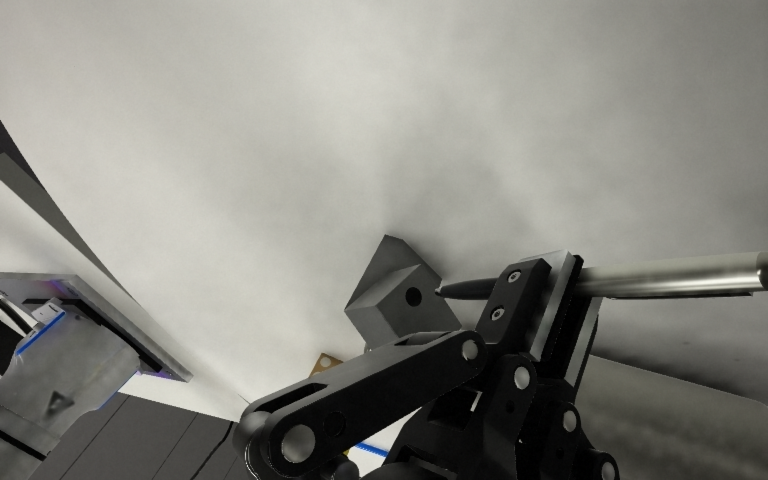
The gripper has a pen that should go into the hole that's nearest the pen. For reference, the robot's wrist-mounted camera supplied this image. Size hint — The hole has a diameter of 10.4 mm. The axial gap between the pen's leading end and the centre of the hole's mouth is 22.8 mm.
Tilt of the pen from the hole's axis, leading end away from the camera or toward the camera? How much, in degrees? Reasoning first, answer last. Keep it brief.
If it were straight, the pen would be seen about 38° from end-on
It's seen about 35° from end-on
Its rear end leans 38 - 35 = 3° toward the camera, so its leading end points away from the camera
=> away, 3 degrees
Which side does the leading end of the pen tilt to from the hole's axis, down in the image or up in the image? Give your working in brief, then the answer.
Leading end at (437, 292)
50 mm back along its center line: (512, 287)
If it were straight, that would be at (516, 278)
The difference has a component of 8.5 px down in the image
At about 2.66 px/mm, that's 8.5 / 2.66 = 3.2 mm
Its rear end leans asin(3.2 / 50) = 4° that way, so its leading end points up in the image
=> up
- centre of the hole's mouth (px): (413, 296)
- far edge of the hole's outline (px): (421, 295)
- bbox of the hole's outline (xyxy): [405, 287, 421, 306]
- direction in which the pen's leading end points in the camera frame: [-0.46, 0.14, 0.87]
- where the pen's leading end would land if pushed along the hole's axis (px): (410, 296)
